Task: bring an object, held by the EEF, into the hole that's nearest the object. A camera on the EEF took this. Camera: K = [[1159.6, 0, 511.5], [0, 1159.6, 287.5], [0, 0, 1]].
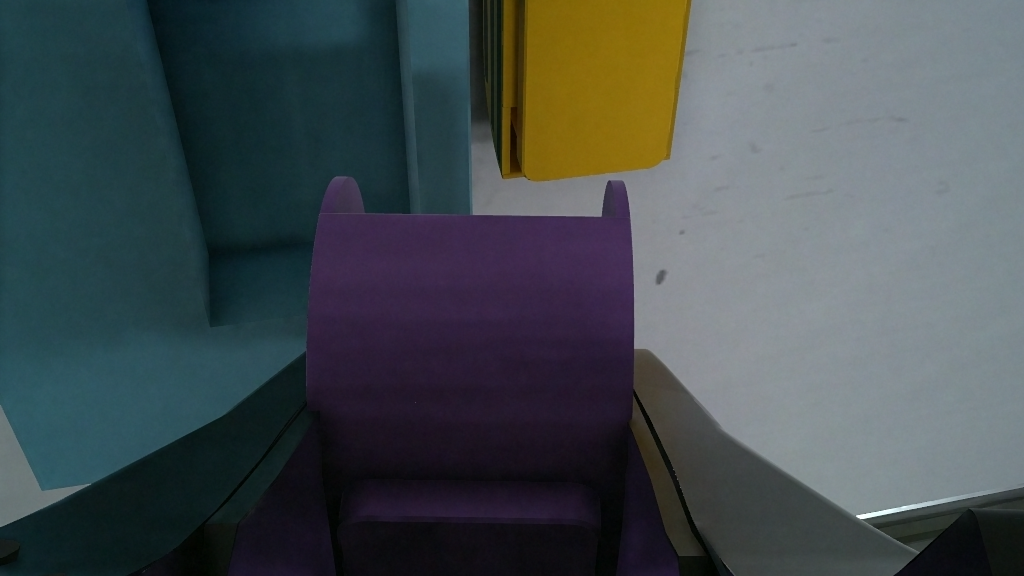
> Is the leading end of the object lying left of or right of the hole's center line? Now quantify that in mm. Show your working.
Leading end at x=484, y=306, hole at x=294, y=155
Gap along the axis ≈ 32.4 mm
Pushed straight in, it lands at x=446, y=155
Its miss has a component of 150.0 px right
Scale that way ≈ 6.72 px/mm
Offset = 150.0 / 6.72 = 22.3 mm
So: 22.3 mm right
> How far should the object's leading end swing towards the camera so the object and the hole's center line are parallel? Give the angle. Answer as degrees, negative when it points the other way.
2
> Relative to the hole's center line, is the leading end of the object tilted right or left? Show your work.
Leading end at x=484, y=306
30 mm back along its center line: x=475, y=492
If it were straight, that would be at x=531, y=490
The difference has a component of 54.9 px left
At about 8.73 px/mm, that's 54.9 / 8.73 = 6.3 mm
Its tail end leans asin(6.3 / 30) = 12° that way, so its leading end points right
So: Right
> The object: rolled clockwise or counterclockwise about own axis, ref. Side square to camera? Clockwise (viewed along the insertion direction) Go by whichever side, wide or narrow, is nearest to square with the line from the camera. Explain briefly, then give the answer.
Across its leading end, its midline runs from x=364, y=304 to x=604, y=307
Square to the camera, that would run from x=364, y=300 to x=604, y=311
So it's rolled about 3° counterclockwise
So: Counterclockwise
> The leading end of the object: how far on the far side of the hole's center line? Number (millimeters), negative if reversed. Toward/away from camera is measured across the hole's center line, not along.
4.6
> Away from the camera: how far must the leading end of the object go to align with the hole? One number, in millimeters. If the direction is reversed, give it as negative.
-4.6
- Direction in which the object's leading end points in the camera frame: [0.02, -0.70, 0.72]
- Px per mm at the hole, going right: 6.9
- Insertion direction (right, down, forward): [-0.19, -0.70, 0.69]
